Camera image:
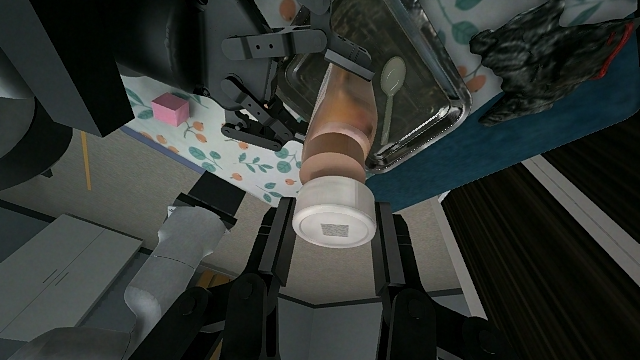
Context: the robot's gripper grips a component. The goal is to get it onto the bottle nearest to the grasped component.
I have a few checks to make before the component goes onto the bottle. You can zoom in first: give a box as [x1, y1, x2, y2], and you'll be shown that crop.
[250, 110, 400, 260]
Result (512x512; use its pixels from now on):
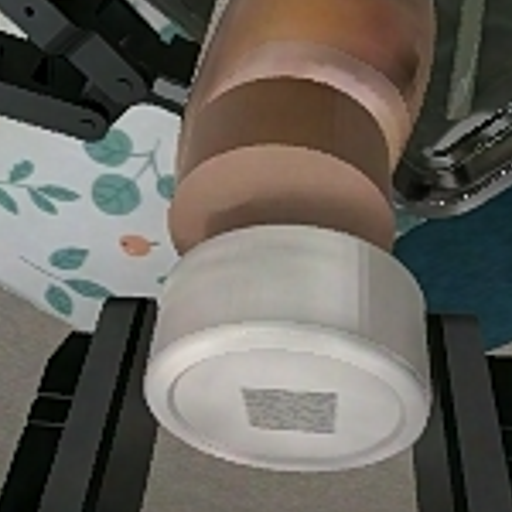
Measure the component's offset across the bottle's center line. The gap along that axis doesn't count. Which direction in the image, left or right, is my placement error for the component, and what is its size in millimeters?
Right, 2.9 mm
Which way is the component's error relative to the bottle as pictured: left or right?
Right
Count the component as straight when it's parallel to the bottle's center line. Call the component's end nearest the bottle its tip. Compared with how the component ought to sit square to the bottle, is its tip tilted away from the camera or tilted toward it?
Toward it
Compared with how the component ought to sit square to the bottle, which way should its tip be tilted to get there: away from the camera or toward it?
Away from the camera
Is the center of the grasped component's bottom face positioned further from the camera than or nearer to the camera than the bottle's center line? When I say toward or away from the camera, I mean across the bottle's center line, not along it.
Further
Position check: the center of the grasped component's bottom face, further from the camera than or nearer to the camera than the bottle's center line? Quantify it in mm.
7.5 mm further
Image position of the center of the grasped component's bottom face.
(291, 312)
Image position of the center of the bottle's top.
(279, 236)
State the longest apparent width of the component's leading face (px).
262
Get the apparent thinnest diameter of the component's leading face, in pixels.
155
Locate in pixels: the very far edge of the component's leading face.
(284, 378)
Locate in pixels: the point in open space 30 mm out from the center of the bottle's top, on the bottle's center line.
(262, 400)
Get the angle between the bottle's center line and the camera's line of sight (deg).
46
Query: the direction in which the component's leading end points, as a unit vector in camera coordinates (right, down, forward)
[0.11, -0.74, 0.67]
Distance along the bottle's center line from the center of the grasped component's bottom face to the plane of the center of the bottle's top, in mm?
9.3 mm
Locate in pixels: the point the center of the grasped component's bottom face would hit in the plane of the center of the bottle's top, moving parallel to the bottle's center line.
(294, 268)
